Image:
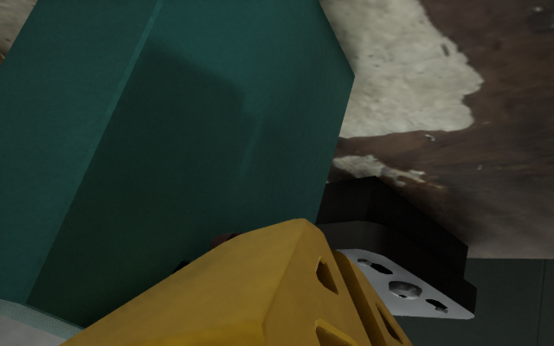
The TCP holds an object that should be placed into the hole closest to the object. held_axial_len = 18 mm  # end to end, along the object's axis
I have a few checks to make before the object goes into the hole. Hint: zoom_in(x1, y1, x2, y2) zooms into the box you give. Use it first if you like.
zoom_in(90, 116, 320, 346)
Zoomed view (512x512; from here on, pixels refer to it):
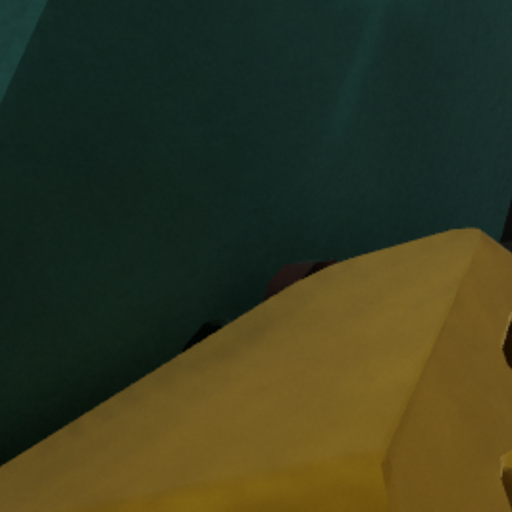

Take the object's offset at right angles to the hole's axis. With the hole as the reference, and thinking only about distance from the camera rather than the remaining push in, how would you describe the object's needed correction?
Closer to the camera

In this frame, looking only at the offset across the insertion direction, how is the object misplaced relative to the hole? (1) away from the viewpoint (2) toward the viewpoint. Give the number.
1

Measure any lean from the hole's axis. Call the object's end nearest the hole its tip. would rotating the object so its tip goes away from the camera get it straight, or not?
no

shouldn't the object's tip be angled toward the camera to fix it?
yes
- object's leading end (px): (299, 318)
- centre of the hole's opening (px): (214, 385)
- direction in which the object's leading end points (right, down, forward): [-0.80, 0.11, 0.59]
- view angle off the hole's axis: 54°
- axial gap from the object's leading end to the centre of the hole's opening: 5.9 mm
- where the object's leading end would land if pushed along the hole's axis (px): (235, 308)
